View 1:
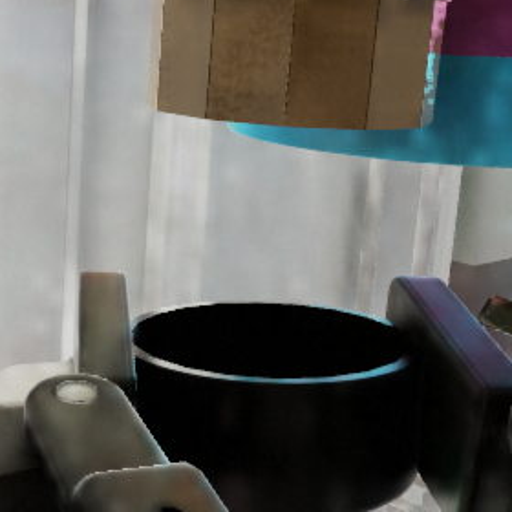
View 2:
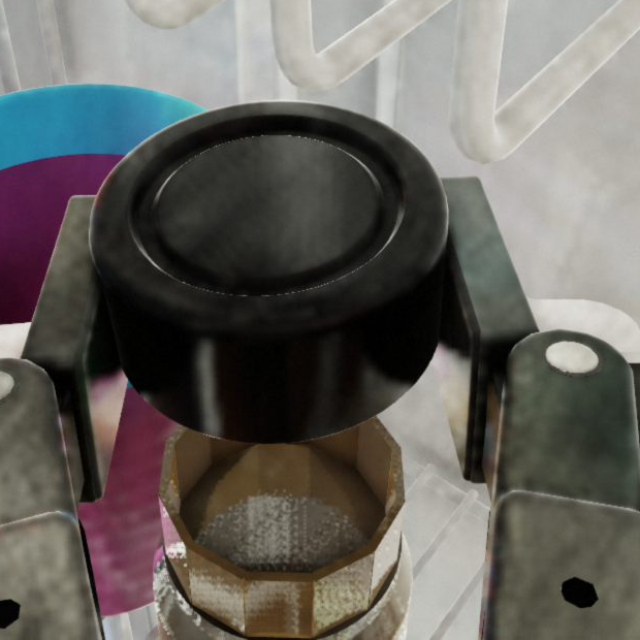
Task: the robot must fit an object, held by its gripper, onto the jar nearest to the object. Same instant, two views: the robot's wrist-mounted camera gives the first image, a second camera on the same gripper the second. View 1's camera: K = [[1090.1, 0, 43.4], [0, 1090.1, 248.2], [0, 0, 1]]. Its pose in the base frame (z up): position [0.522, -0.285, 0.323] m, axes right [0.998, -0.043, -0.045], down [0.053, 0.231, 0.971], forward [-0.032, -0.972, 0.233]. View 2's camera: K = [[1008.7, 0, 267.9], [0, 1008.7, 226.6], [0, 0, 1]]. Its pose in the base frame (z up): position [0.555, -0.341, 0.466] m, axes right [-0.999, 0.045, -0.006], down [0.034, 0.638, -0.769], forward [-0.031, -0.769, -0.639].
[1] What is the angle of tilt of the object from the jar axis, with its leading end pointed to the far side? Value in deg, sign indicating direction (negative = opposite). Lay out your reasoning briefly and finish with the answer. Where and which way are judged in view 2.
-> If it were straight, the object would be seen about 46° from end-on
It's seen about 44° from end-on
Its tail end leans 46 - 44 = 2° to the near side, so its leading end points to the far side
=> 2
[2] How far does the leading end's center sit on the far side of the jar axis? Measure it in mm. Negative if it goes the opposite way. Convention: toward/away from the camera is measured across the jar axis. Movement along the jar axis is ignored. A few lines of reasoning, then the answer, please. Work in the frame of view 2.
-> View 2: leading end at (276, 310), jar at (280, 470)
View 1: leading end at (266, 336), jar at (286, 114)
Let g be the gap along the axis, d the offset away from view 2's camera, and s the offset to the right in view 2
s ≈ -0.6 mm
In view 2 it looks 20.8 mm out along the axis: 0.6 g + 0.8 d = 20.8
In view 1 it looks 32.0 mm out along the axis: 0.99 g - 0.1 d + 0.02 s = 32.0
Solving: g = 32.5 mm, d = 1.6 mm
=> 1.6
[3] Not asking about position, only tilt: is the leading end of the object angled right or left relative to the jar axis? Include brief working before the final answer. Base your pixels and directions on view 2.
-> Leading end at (276, 310)
10 mm back along its center line: (272, 256)
If it were straight, that would be at (276, 254)
The difference has a component of 4.8 px left
At about 7.86 px/mm, that's 4.8 / 7.86 = 0.6 mm
Its tail end leans asin(0.6 / 10) = 3° that way, so its leading end points right
=> right
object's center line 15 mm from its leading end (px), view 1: (264, 433)
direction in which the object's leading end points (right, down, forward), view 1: [-0.02, -0.98, -0.20]
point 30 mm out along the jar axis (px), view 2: (281, 332)
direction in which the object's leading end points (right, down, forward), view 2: [0.07, 0.74, 0.67]
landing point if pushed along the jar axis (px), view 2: (277, 460)
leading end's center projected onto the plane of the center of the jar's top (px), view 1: (288, 113)
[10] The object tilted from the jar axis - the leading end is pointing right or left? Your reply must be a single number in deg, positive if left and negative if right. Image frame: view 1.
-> 4
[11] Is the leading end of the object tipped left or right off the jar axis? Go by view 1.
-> left
